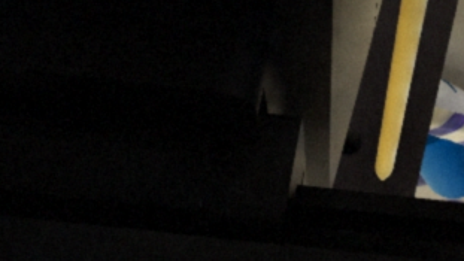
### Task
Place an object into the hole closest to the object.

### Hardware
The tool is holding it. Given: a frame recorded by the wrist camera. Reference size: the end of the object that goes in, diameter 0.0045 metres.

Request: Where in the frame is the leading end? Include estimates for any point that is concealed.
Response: x=382, y=177

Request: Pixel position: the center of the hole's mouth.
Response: x=348, y=141

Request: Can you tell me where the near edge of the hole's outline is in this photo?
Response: x=346, y=154

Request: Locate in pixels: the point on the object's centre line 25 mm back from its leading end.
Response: x=391, y=127

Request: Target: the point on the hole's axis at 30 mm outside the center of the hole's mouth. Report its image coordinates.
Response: x=351, y=91

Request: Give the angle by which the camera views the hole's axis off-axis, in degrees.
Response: 22°

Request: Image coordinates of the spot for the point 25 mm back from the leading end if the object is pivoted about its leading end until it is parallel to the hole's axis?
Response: x=389, y=140

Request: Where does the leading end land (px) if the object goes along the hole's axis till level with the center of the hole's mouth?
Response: x=382, y=178

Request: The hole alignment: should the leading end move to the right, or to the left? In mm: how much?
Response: Left, 10 mm

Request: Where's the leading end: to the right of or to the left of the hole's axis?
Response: Right

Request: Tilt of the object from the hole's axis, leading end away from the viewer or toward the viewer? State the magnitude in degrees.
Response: Toward, 7°

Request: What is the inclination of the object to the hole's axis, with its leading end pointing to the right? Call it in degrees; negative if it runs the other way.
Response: 0

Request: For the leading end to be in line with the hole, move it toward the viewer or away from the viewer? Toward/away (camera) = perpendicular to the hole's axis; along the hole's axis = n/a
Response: Away

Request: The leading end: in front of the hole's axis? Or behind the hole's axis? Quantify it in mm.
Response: In front, 9 mm
